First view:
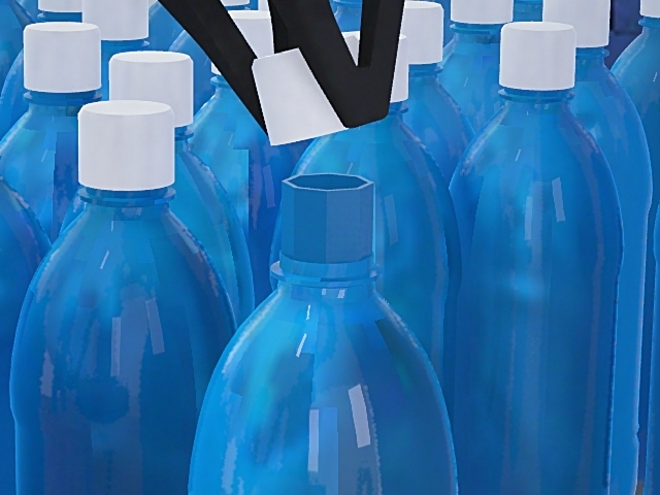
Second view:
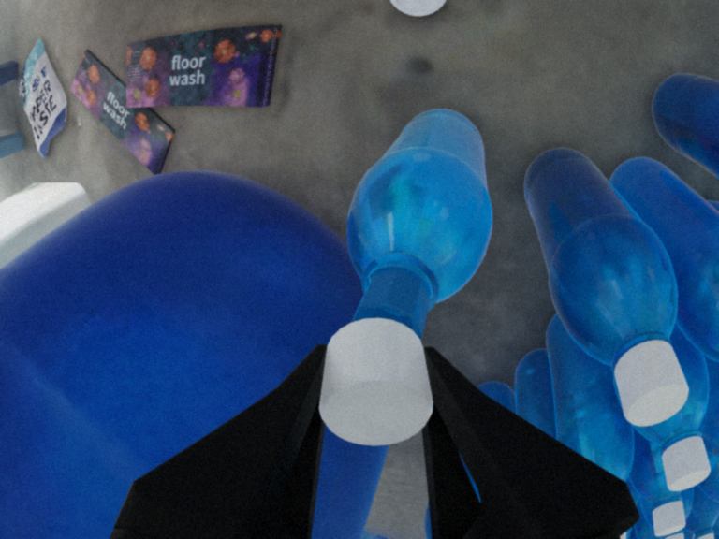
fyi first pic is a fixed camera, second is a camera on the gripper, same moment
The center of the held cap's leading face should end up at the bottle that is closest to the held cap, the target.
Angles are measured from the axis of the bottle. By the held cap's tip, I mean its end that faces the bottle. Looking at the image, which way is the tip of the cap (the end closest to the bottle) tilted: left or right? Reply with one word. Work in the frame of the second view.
left
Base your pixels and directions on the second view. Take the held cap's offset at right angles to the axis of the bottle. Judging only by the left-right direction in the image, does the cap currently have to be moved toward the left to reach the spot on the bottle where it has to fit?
No
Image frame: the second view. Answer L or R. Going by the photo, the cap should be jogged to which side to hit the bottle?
R
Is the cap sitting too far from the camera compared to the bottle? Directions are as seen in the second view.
No
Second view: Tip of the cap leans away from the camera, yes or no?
Yes
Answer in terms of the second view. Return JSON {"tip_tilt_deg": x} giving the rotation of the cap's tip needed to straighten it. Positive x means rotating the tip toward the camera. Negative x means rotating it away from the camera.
{"tip_tilt_deg": 9}
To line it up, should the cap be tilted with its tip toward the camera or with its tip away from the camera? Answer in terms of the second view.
Tilt it 9° with its tip toward the camera.
